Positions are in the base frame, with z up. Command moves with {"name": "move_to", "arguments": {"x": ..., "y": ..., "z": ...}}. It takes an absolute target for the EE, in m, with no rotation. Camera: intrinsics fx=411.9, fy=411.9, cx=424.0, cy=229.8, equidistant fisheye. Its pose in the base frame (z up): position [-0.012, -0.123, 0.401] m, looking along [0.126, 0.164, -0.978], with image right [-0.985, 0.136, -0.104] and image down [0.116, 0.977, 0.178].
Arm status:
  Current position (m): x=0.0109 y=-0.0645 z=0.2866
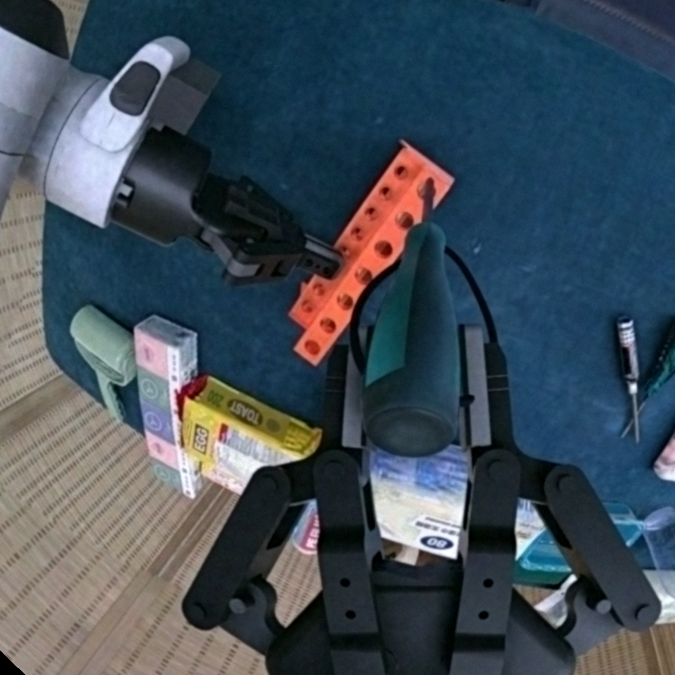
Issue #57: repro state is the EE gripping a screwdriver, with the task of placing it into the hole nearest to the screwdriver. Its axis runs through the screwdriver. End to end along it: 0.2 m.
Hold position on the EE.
{"name": "move_to", "arguments": {"x": 0.0109, "y": -0.0645, "z": 0.2866}}

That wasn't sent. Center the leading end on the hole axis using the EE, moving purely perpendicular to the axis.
{"name": "move_to", "arguments": {"x": 0.0152, "y": -0.0557, "z": 0.2866}}
